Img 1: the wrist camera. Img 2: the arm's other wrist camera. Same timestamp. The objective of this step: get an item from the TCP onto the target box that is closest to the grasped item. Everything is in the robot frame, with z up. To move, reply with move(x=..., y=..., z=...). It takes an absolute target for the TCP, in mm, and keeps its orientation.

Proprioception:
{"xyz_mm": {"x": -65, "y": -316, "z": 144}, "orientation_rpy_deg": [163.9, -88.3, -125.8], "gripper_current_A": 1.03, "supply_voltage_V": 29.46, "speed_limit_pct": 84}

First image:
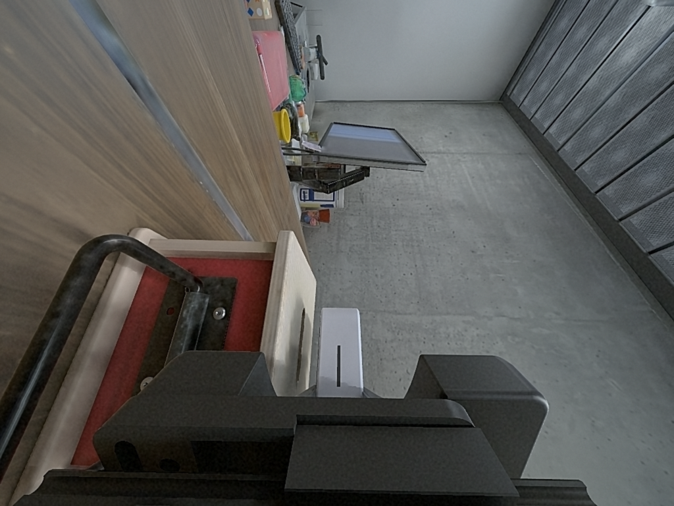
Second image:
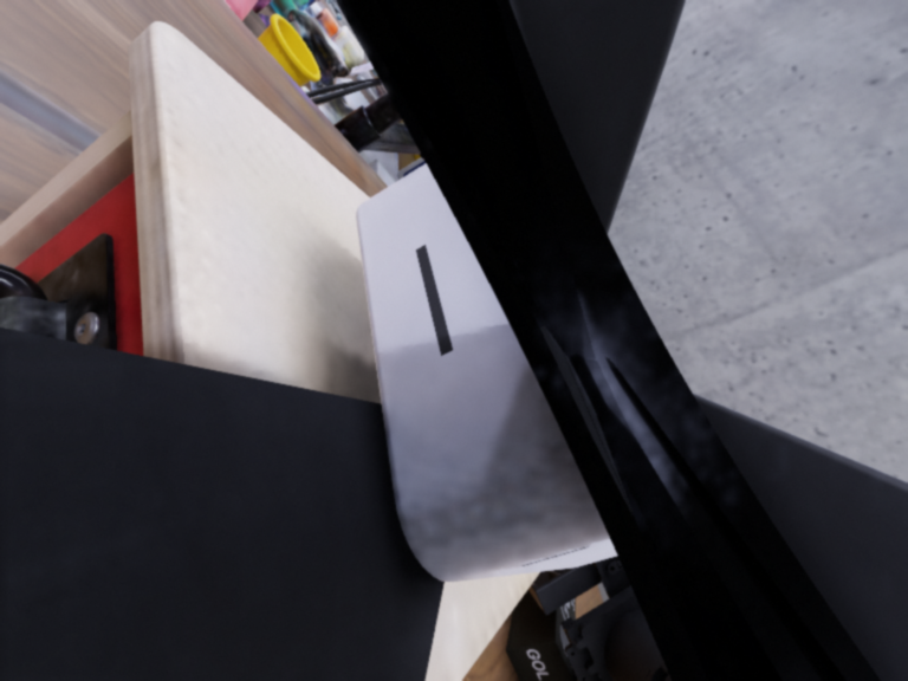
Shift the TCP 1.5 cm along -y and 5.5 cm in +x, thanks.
move(x=-10, y=-331, z=144)
